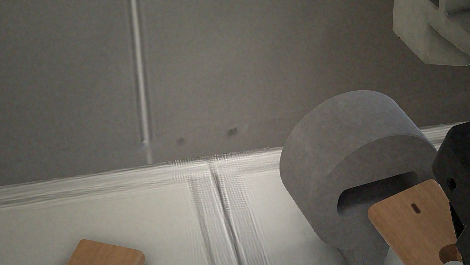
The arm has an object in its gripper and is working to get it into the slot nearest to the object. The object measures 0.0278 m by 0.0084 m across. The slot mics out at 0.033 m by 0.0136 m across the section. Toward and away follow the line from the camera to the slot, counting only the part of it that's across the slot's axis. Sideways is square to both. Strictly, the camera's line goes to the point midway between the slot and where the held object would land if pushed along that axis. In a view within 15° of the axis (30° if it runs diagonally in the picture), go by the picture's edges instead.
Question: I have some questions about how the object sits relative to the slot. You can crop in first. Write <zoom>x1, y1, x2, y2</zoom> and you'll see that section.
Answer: <zoom>290, 95, 460, 265</zoom>
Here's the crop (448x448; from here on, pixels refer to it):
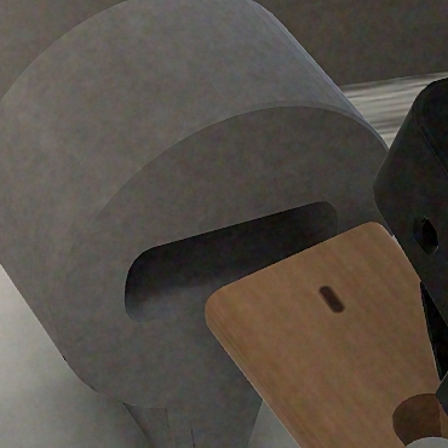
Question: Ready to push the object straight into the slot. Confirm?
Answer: Not yet. Twist the object 11 degrees clockwise, as seen from its tail end. Move the object 5.6 mm to the left. Then push it straight in.
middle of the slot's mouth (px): (232, 261)
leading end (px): (295, 277)
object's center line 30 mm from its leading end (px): (409, 416)
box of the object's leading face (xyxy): [205, 223, 385, 330]
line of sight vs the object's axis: 50 degrees
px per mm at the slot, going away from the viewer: 4.7
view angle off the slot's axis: 50 degrees
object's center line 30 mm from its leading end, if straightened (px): (409, 419)
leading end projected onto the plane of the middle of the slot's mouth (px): (265, 238)
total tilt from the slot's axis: 1 degree
